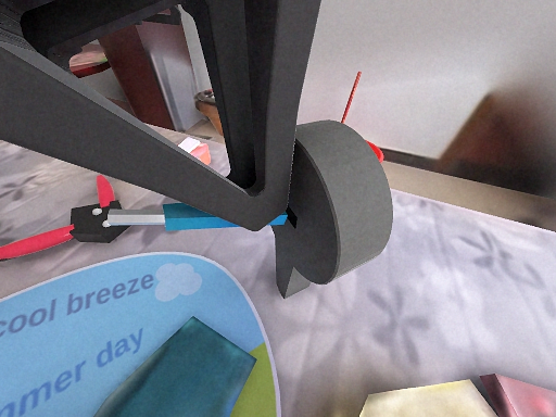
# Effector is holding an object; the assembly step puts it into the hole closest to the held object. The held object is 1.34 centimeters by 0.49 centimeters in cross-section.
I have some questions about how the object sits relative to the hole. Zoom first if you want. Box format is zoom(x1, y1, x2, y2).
zoom(130, 130, 330, 330)
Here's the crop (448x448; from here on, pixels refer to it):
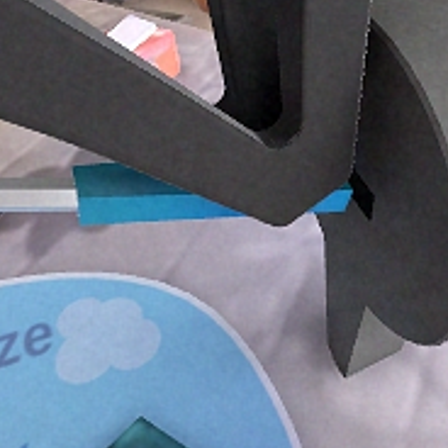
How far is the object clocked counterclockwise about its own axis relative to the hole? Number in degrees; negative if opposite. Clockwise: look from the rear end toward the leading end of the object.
0.9
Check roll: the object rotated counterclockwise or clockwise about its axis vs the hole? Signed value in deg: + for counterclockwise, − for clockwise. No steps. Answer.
0.9
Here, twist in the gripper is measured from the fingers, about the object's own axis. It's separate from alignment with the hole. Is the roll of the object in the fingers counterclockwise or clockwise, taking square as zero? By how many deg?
13.2° clockwise
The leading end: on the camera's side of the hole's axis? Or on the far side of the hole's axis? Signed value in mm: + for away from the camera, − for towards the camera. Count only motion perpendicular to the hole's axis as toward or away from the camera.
-0.6
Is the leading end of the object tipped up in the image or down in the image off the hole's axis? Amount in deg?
12.5° down
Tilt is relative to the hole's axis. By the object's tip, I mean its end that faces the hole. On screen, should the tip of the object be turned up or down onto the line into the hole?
up
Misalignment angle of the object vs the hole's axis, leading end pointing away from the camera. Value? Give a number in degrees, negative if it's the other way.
11.9
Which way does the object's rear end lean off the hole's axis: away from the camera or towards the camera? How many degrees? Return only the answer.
11.9° towards
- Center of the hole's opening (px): (350, 179)
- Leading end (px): (332, 175)
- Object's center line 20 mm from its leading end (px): (221, 182)
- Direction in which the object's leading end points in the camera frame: [0.86, -0.06, 0.50]
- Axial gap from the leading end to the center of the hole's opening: 3.3 mm
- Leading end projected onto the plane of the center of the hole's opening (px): (348, 169)
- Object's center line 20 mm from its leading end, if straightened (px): (222, 212)
